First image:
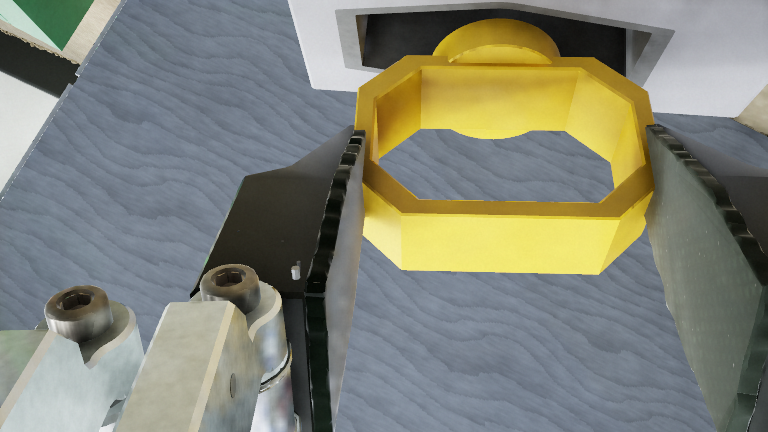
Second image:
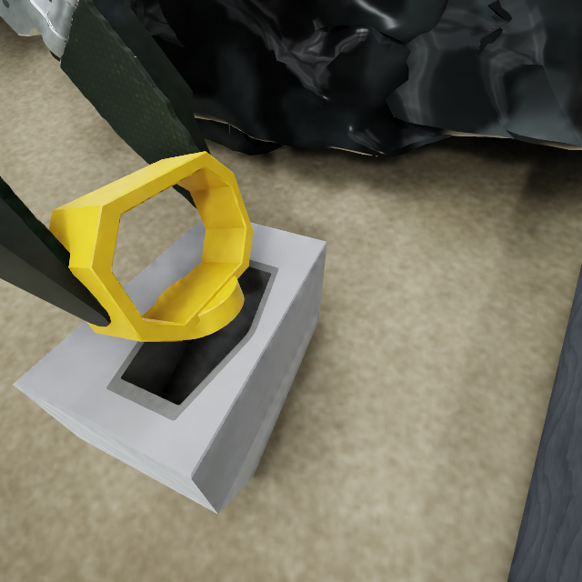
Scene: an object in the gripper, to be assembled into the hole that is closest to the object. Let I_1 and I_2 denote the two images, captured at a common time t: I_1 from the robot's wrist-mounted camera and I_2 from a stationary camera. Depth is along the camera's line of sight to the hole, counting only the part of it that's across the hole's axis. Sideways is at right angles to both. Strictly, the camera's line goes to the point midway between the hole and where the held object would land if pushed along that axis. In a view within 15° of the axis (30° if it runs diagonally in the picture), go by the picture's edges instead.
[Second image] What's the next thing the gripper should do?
Tilt the object's tail end 9 degrees to the right and 15 degrees toward the viewer, pivoting on its leading end. Then guide it straight in.
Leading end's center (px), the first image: (494, 68)
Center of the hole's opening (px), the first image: (496, 50)
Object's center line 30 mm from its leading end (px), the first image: (501, 199)
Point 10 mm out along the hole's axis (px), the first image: (494, 99)
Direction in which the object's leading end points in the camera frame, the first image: [0.04, -0.82, 0.57]
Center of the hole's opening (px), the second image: (207, 318)
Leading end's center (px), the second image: (205, 310)
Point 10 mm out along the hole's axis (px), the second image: (200, 294)
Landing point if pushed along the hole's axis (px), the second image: (207, 318)
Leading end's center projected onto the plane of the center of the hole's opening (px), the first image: (495, 51)
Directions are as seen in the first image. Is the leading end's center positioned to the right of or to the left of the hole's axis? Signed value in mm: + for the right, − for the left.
-0.3
